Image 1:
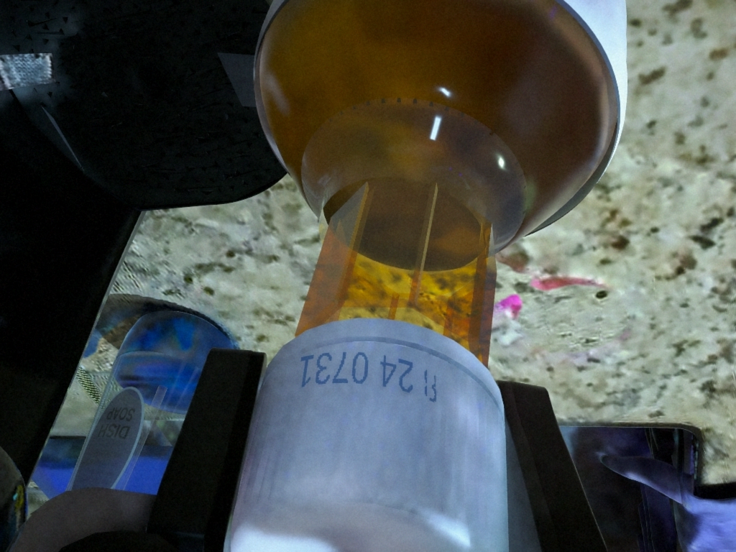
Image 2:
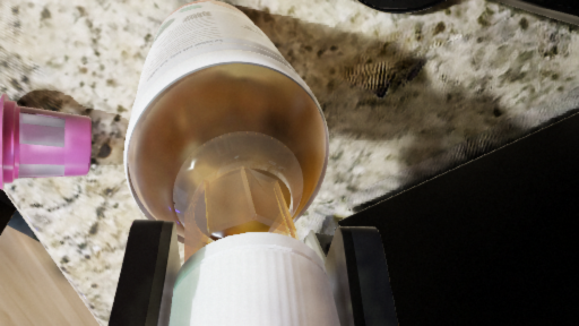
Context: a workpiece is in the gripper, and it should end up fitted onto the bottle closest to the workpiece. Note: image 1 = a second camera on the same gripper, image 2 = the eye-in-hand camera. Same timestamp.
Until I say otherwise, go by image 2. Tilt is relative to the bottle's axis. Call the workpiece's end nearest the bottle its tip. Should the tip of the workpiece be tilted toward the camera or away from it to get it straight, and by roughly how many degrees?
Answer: Away from the camera, 8°

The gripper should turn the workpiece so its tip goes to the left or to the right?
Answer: So the tip goes to the left.

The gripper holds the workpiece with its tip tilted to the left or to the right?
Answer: The tip is tilted to the right.
